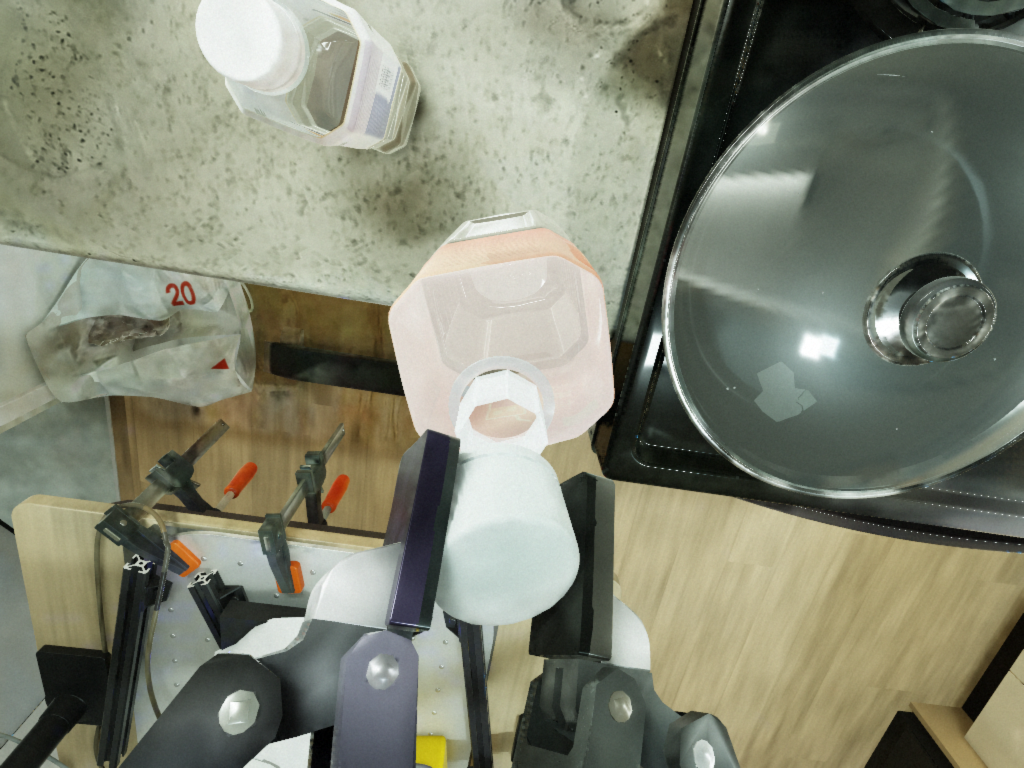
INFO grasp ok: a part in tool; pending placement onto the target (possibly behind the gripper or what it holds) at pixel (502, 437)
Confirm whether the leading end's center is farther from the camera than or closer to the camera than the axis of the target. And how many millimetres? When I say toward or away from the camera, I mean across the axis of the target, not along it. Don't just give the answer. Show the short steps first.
Leading end at [491, 498], target at [502, 437]
Gap along the axis ≈ 30.8 mm
Pushed straight on, it lands at [495, 437]
Its miss has a component of 0.8 px farther from the camera
Scale that way ≈ 3.16 px/mm
Offset = 0.8 / 3.16 = 0.3 mm
So: farther, 0.3 mm
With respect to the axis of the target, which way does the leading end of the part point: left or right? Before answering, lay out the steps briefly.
Leading end at [491, 498]
20 mm back along its center line: [503, 563]
If it were straight, that would be at [488, 556]
The difference has a component of 15.5 px right
At about 5.06 px/mm, that's 15.5 / 5.06 = 3.1 mm
Its back end leans asin(3.1 / 20) = 9° that way, so its leading end points left
So: left
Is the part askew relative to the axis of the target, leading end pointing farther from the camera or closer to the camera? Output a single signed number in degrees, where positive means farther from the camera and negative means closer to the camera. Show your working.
Leading end at [491, 498]
20 mm back along its center line: [503, 563]
If it were straight, that would be at [488, 556]
The difference has a component of 8.3 px farther from the camera
At about 4.1 px/mm, that's 8.3 / 4.1 = 2.0 mm
Its back end leans asin(2.0 / 20) = 6° that way, so its leading end points closer to the camera
So: -6
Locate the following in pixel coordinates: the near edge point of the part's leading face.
[495, 440]
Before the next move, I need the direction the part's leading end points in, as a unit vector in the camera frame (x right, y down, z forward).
[-0.15, -0.46, 0.87]
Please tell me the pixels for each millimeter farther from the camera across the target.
3.2
